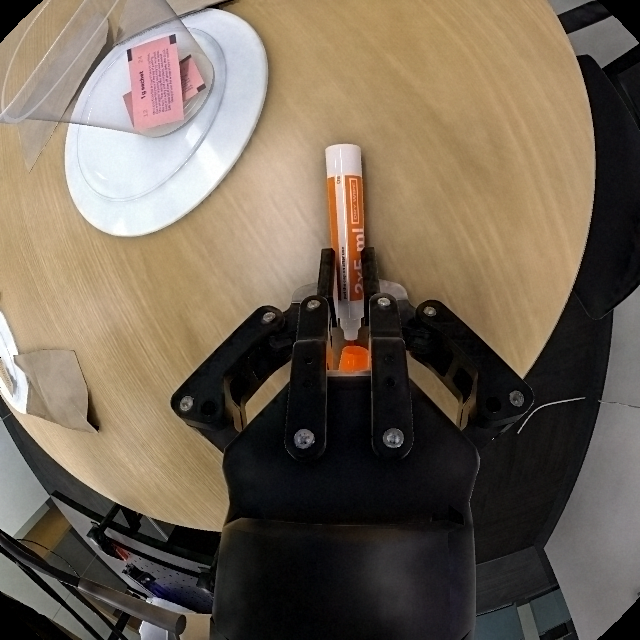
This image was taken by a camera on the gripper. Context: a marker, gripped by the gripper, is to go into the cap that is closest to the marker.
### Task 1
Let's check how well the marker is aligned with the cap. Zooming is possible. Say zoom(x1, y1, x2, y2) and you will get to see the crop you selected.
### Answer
zoom(300, 270, 400, 370)
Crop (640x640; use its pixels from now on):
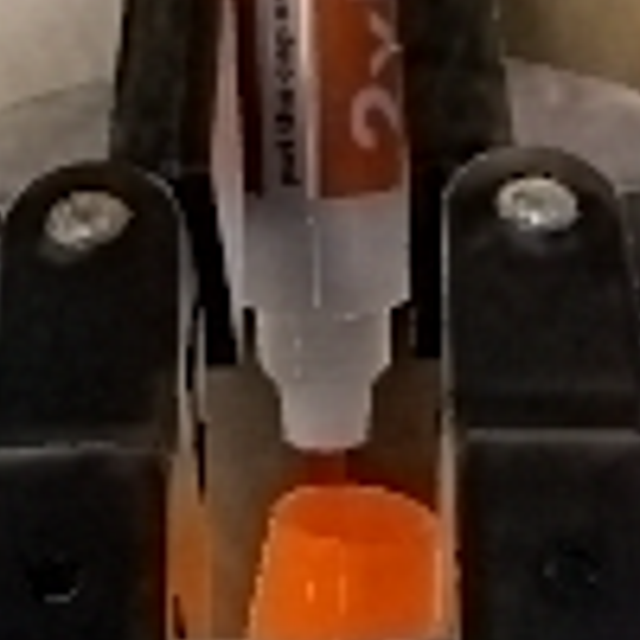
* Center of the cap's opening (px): (356, 515)
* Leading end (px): (327, 494)
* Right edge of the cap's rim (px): (427, 522)
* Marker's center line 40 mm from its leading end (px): (315, 52)
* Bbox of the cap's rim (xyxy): [287, 487, 427, 543]
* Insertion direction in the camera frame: [-0.06, 0.95, 0.29]
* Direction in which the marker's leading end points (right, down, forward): [0.05, 0.96, 0.29]
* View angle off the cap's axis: 67 deg
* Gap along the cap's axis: 1.7 mm
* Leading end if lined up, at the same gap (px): (358, 497)
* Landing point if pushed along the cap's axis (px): (325, 511)
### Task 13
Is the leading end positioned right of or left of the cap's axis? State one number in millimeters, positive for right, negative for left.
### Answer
-2.8
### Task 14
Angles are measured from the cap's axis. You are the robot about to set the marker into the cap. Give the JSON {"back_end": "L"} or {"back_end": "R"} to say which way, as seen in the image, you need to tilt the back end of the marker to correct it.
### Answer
{"back_end": "R"}
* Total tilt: 6 deg
